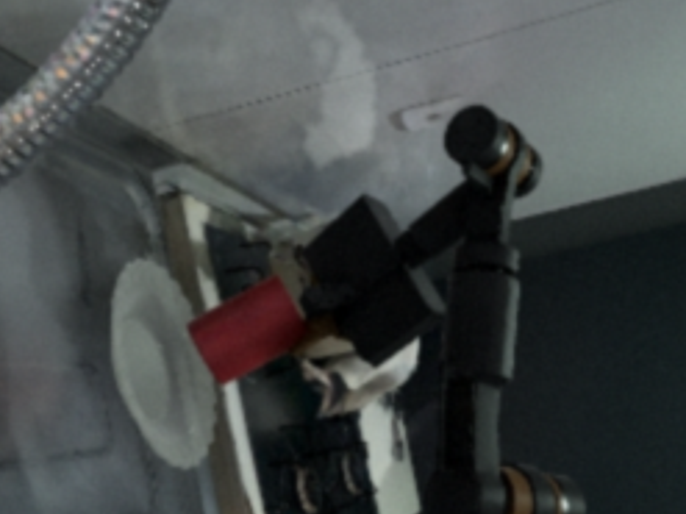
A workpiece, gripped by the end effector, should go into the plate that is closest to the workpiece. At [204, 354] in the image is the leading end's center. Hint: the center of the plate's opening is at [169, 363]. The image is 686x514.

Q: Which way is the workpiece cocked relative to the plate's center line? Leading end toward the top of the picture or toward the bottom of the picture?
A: down

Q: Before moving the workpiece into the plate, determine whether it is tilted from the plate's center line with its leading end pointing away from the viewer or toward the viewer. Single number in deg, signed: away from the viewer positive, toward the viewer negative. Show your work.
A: If it were straight, the workpiece would be seen about 68° from end-on
It's seen about 84° from end-on
Its tail end leans 84 - 68 = 16° away from the viewer, so its leading end points toward the viewer
Answer: -16

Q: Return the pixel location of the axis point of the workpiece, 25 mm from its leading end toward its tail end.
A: [225, 343]

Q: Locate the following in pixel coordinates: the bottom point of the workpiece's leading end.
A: [221, 385]

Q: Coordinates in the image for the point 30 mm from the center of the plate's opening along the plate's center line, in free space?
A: [196, 357]

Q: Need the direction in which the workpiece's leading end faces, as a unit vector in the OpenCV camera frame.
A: [-0.87, 0.48, -0.05]

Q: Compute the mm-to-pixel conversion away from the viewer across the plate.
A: 0.4

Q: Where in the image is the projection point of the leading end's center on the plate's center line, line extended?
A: [199, 356]

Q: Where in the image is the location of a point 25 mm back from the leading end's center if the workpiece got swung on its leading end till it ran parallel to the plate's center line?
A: [226, 349]
